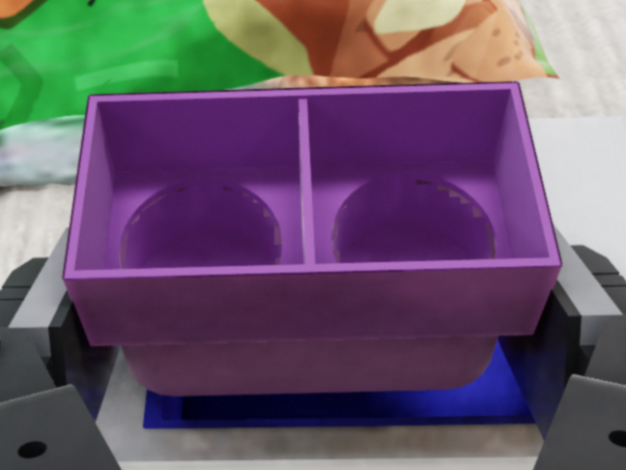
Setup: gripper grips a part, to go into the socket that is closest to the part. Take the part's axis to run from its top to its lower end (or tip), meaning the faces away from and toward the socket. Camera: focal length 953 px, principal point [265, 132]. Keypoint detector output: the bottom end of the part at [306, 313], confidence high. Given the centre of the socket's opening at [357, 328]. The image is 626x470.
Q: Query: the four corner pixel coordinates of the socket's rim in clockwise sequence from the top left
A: [176, 255], [530, 247], [570, 414], [160, 420]
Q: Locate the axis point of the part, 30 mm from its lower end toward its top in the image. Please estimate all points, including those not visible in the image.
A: [306, 211]
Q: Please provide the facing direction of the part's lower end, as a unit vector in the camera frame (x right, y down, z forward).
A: [0.04, 0.63, 0.77]
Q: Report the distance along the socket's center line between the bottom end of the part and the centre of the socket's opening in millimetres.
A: 4.1 mm
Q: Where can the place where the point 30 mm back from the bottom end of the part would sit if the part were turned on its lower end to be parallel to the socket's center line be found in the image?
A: [303, 195]
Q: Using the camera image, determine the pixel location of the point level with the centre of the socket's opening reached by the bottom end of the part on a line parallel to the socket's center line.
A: [307, 327]
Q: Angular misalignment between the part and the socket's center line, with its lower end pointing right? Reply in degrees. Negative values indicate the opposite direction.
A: -1
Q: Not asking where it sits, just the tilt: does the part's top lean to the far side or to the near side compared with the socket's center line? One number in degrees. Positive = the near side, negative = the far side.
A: 6
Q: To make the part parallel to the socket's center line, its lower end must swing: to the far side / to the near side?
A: Near side
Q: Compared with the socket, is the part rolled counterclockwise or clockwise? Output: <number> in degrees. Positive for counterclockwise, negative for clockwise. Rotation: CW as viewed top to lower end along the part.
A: 1
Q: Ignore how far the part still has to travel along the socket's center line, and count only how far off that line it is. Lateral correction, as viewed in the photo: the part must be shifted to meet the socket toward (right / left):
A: Right
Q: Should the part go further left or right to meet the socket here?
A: right
